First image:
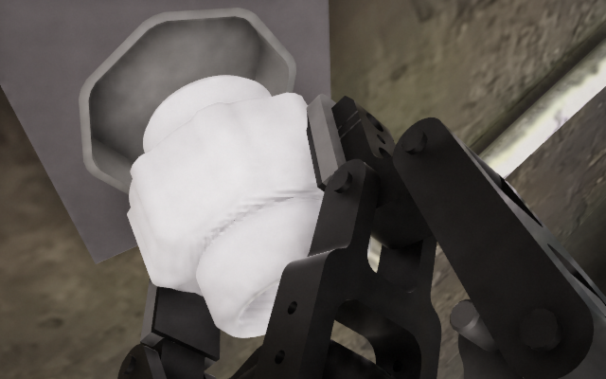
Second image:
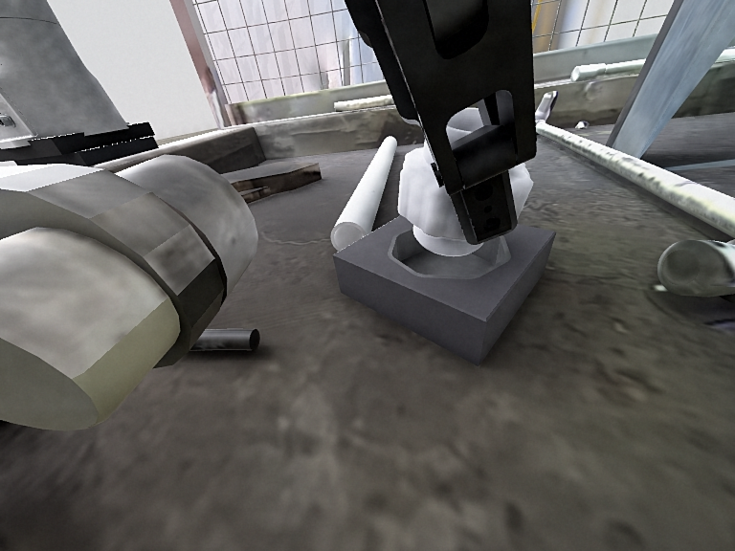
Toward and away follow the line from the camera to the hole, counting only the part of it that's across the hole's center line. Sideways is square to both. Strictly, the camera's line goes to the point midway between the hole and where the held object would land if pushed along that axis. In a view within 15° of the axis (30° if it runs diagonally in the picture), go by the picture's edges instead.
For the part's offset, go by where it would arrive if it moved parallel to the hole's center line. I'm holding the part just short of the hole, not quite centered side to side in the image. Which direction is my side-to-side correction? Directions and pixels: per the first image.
Leftward.

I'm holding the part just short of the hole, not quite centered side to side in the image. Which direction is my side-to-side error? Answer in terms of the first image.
Rightward.

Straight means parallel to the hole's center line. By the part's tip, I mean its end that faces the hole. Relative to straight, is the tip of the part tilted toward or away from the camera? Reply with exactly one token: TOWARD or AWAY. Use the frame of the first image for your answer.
TOWARD

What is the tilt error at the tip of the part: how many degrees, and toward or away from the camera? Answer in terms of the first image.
10° toward the camera

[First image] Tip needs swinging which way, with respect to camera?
Away from the camera.

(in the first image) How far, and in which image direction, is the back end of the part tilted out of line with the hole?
7° to the left

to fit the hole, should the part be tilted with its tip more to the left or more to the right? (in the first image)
left
